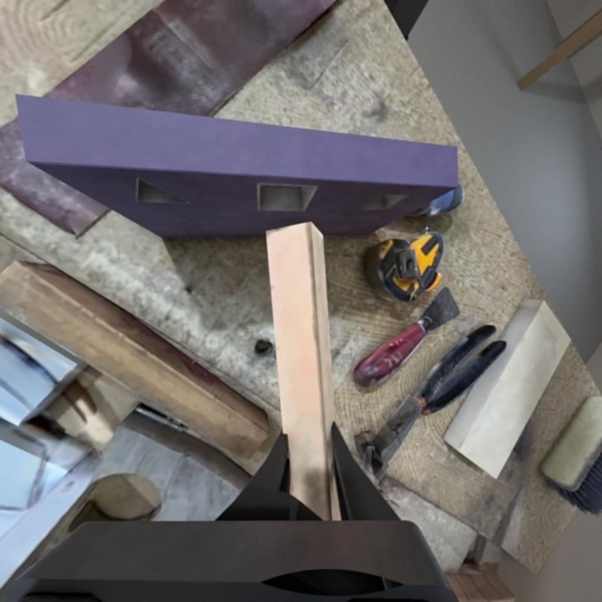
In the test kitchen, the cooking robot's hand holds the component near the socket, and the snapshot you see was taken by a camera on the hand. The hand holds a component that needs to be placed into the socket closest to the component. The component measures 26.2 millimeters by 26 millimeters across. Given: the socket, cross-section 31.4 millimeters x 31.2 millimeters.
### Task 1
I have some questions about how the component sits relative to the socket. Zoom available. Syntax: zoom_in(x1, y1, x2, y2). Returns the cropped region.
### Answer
zoom_in(170, 80, 500, 410)
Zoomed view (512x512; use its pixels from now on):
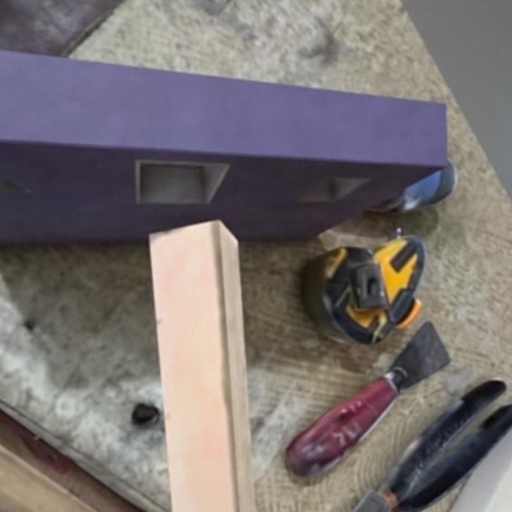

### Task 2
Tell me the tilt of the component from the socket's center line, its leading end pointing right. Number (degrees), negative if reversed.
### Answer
0

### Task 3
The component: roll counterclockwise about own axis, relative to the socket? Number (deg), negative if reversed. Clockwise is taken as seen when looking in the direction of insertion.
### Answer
32

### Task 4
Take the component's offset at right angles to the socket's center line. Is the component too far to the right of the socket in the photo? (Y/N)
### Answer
Y

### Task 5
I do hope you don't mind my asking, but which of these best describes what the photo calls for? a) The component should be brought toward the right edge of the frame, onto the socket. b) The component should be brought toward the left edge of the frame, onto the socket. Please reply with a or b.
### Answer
b

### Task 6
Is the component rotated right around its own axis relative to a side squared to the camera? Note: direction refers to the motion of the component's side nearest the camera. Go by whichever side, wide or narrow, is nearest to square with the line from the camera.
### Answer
no

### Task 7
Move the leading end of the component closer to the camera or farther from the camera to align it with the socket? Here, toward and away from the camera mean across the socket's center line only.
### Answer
farther

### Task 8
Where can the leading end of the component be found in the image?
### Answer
(196, 237)

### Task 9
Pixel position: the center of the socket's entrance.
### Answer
(178, 186)

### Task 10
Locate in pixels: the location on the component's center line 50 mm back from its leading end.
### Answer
(206, 367)

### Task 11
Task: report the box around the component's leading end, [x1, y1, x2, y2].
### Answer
[149, 219, 237, 251]

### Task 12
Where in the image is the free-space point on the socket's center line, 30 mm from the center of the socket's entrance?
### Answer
(184, 259)

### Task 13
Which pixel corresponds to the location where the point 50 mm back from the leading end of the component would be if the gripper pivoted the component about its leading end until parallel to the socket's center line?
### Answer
(206, 367)

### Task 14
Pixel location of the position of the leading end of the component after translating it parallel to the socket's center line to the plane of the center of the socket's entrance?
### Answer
(191, 171)

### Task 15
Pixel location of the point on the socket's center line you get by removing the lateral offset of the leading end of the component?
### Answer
(183, 246)
